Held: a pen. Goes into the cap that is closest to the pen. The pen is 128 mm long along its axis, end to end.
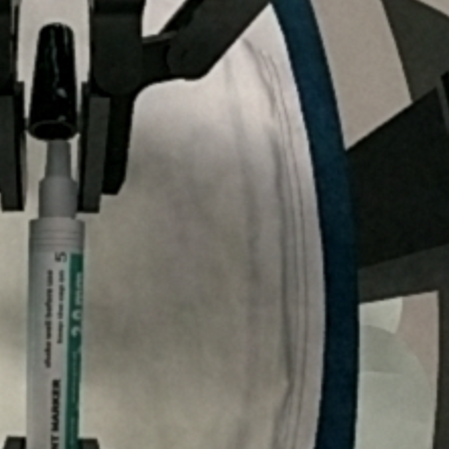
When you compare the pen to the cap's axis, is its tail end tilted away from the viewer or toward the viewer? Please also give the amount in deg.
9 degrees away
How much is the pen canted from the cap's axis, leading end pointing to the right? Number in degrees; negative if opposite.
0
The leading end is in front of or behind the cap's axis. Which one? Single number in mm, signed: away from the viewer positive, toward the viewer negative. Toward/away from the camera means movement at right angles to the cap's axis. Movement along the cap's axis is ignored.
-7.6
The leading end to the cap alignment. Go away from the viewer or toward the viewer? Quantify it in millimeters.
7.6 mm away
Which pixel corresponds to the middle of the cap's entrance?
(52, 131)
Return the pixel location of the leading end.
(59, 123)
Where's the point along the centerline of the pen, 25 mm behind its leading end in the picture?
(57, 200)
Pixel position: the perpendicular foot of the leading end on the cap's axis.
(52, 134)
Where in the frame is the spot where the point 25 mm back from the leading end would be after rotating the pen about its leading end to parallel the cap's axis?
(57, 197)
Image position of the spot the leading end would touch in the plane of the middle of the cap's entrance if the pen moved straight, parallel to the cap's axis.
(59, 120)
